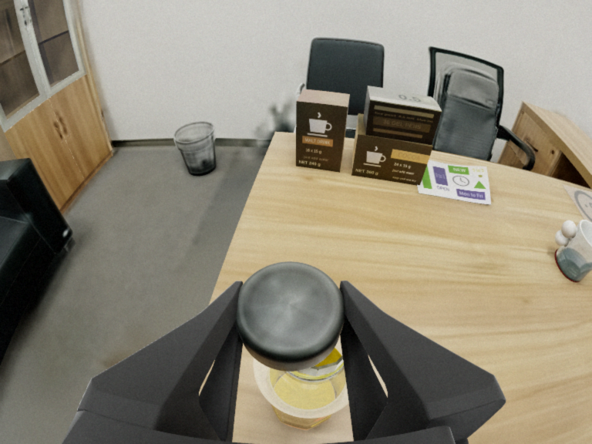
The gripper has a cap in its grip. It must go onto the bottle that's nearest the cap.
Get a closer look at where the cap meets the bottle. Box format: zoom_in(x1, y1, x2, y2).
zoom_in(160, 210, 380, 430)
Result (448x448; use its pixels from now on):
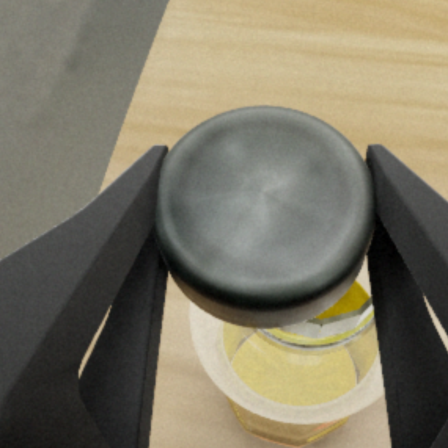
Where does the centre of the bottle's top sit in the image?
(319, 251)
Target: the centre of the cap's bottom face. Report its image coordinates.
(264, 230)
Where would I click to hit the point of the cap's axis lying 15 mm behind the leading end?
(263, 198)
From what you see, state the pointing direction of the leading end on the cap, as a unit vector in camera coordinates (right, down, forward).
[0.00, 0.68, 0.73]
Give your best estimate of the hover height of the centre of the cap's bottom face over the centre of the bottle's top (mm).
19 mm
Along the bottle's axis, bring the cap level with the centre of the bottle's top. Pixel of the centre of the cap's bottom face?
(265, 262)
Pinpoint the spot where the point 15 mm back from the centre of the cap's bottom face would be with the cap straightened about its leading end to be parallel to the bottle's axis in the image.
(263, 198)
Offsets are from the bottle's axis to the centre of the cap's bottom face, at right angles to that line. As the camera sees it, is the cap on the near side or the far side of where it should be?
the near side
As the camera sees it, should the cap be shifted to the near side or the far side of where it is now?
the far side
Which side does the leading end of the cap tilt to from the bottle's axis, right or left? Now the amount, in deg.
0°
